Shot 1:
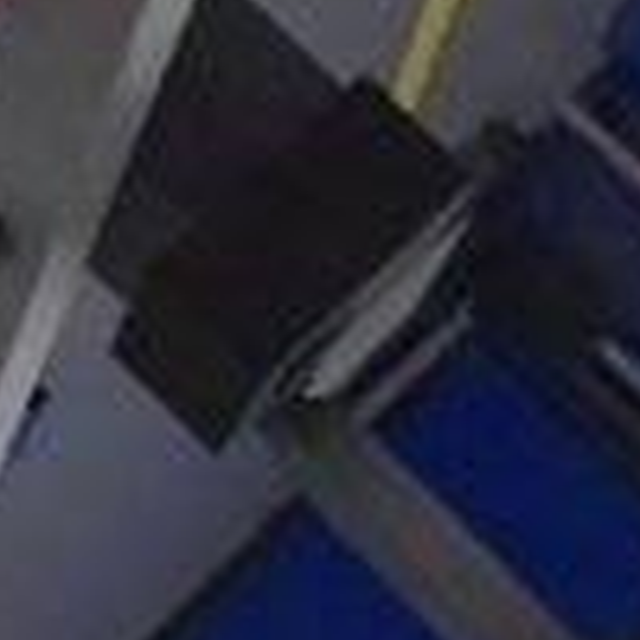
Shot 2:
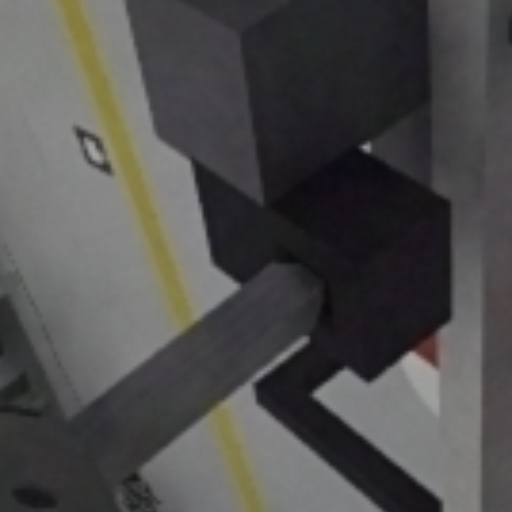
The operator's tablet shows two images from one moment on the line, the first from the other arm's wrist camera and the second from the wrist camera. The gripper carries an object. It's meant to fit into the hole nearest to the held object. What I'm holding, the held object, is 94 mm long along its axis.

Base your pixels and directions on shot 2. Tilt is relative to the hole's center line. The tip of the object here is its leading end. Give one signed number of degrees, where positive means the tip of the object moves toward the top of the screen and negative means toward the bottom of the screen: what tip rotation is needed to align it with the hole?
-2

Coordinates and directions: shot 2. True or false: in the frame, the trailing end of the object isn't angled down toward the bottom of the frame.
False
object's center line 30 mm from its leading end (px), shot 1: (451, 578)

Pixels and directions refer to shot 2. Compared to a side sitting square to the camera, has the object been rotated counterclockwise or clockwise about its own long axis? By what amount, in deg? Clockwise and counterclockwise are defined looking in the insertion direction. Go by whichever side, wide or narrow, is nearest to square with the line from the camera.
Can't tell exactly from this view: somewhere between 22° counterclockwise and 53° counterclockwise. I'd look again from closer, or from another side.
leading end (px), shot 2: (311, 281)

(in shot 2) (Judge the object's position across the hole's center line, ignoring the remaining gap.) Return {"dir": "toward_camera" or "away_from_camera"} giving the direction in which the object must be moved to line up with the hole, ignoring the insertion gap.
{"dir": "away_from_camera"}
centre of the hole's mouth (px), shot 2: (303, 286)
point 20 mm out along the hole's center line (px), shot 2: (211, 354)
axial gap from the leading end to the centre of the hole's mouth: 0.0024 m
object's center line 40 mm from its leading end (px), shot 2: (117, 433)
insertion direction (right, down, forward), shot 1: [-0.72, -0.68, 0.09]
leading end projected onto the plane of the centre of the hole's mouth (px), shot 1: (271, 399)
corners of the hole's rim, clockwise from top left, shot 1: (291, 363), (356, 302), (334, 338), (271, 398)
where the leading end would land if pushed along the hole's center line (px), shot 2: (323, 272)
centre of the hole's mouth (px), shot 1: (313, 350)

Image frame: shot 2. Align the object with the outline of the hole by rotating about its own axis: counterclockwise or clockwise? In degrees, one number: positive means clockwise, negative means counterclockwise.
-5
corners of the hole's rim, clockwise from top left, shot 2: (274, 243), (326, 280), (332, 330), (281, 292)
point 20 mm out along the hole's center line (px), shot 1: (427, 459)
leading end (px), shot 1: (285, 412)
